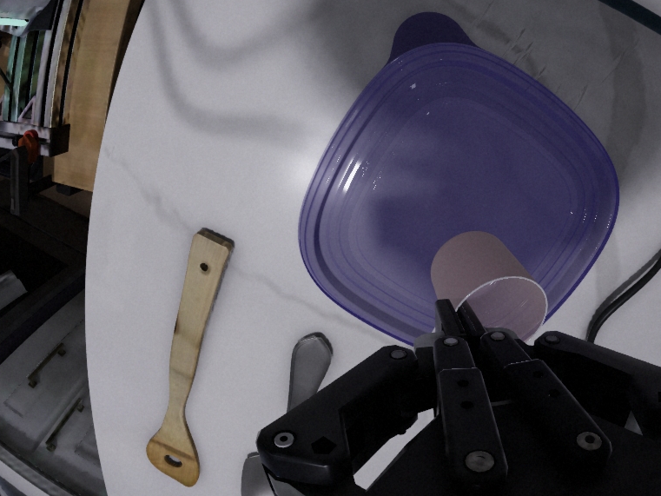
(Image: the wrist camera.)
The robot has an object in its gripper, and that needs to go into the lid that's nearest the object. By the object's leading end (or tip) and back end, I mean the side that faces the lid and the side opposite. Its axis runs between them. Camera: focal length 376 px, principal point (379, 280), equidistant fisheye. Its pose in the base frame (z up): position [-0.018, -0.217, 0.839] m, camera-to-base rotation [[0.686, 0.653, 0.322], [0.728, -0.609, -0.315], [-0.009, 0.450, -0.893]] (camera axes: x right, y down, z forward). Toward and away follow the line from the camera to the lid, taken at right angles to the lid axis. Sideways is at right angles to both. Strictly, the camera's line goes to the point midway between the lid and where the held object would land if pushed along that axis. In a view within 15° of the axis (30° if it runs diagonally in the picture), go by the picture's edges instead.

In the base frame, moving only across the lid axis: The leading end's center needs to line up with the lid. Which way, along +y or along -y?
+y
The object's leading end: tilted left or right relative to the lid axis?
left
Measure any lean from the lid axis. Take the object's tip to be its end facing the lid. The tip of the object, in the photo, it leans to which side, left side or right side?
left
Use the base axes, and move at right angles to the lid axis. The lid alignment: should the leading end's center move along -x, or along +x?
-x
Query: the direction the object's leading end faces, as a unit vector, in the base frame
[-0.17, 0.00, -0.99]
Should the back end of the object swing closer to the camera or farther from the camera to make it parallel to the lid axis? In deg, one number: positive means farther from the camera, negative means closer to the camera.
-9.6
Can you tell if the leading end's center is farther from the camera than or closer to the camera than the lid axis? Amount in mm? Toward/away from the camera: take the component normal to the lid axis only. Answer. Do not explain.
17.1 mm farther
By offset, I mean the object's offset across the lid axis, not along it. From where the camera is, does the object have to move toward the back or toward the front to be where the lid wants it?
front
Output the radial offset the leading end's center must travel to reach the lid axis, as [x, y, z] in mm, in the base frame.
[-14.7, 14.8, 0.0]
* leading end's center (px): (468, 265)
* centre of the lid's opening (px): (471, 226)
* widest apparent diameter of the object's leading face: 78 px
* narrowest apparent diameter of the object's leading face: 63 px
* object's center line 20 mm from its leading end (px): (480, 286)
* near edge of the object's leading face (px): (451, 236)
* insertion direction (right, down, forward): [0.01, -0.45, 0.89]
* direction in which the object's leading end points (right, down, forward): [-0.11, -0.55, 0.83]
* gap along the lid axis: 4.3 mm
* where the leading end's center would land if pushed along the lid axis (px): (467, 262)
